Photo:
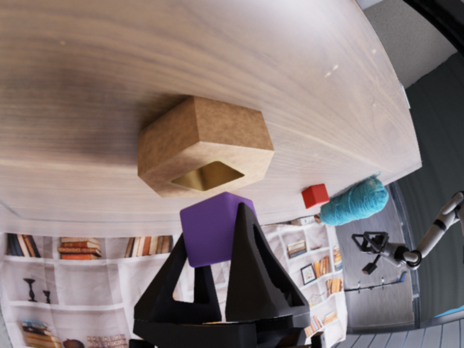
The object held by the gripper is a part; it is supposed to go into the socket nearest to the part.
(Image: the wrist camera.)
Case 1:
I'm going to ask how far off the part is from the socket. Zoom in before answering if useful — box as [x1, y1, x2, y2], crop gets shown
[140, 120, 290, 270]
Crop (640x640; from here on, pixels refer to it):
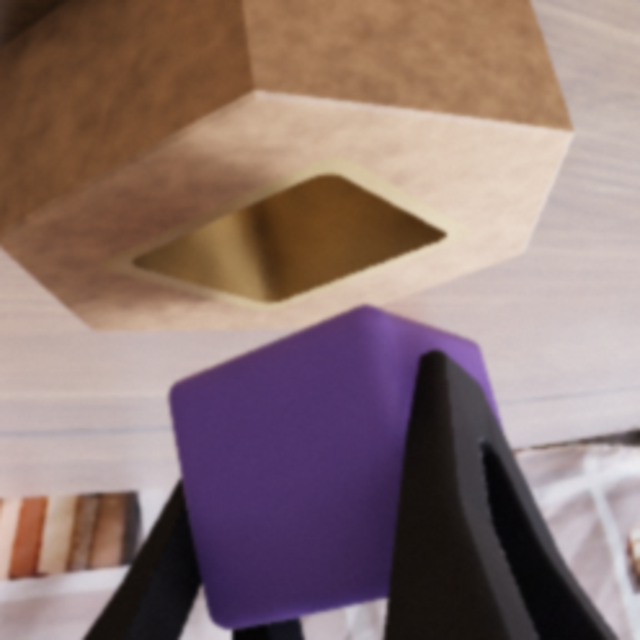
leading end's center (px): [327, 359]
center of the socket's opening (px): [294, 249]
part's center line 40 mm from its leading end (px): [381, 588]
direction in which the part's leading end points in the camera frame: [-0.23, -0.89, 0.39]
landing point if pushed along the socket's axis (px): [307, 246]
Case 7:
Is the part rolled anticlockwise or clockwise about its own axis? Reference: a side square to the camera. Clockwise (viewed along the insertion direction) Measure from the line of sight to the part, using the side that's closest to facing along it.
anticlockwise
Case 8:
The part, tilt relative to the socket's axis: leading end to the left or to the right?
left
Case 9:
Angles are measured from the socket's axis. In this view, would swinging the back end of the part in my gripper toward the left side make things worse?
No
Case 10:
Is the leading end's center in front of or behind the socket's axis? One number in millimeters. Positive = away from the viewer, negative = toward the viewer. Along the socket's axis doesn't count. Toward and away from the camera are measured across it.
-0.2
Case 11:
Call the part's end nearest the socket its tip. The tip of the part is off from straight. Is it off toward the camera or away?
away
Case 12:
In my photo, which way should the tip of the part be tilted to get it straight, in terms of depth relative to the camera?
Toward the camera
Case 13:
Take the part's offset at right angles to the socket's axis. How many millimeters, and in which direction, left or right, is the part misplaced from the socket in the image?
2.3 mm, right
